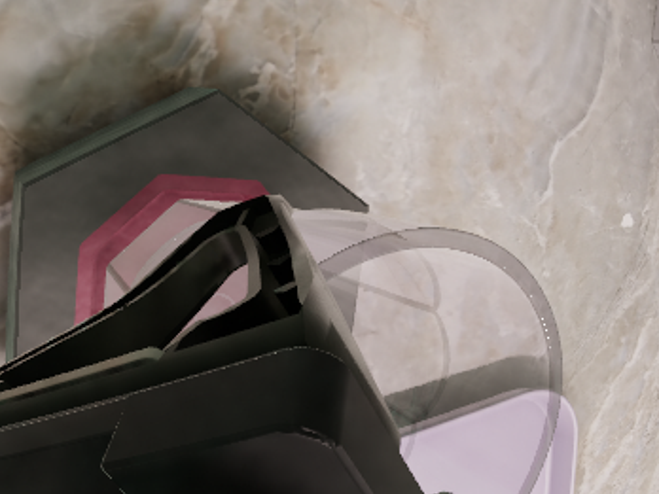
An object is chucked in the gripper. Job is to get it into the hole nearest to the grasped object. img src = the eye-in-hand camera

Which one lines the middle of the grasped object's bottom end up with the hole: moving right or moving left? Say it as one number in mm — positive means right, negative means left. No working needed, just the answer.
+2.1

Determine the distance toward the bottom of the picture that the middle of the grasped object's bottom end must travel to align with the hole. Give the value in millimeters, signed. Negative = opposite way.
+2.1

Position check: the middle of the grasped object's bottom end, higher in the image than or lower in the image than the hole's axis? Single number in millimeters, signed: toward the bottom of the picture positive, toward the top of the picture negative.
-2.1

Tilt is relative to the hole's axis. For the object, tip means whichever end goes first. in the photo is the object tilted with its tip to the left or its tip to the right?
left

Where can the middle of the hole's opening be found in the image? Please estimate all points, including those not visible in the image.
(198, 299)

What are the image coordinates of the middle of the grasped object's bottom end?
(210, 310)

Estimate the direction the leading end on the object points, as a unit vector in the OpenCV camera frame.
[-0.42, -0.18, 0.89]

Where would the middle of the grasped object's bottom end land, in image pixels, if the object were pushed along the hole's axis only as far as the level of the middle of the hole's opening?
(191, 293)
